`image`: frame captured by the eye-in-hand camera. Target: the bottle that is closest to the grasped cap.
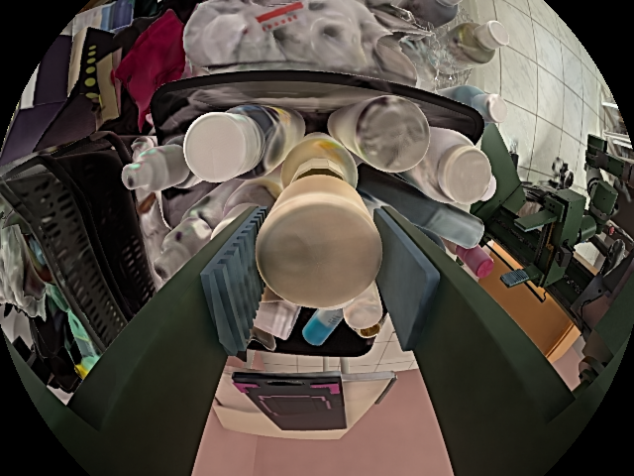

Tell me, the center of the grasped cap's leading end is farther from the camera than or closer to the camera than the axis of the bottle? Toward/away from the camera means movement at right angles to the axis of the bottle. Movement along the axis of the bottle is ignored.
farther

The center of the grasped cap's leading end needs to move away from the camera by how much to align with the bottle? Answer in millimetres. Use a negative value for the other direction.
-2

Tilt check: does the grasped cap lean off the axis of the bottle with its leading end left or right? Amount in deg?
0 deg

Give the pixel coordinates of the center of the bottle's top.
(319, 196)

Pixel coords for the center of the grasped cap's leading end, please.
(319, 221)

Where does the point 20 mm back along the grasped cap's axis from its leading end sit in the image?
(320, 243)

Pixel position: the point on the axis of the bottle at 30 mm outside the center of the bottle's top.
(320, 219)

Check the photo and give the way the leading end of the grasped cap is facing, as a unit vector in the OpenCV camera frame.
[0.00, -0.43, 0.90]

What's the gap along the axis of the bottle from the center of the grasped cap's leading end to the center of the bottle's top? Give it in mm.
27 mm

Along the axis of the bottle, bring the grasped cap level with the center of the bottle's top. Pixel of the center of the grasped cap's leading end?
(319, 200)

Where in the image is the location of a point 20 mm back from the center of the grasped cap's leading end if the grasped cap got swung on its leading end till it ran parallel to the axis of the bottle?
(320, 245)
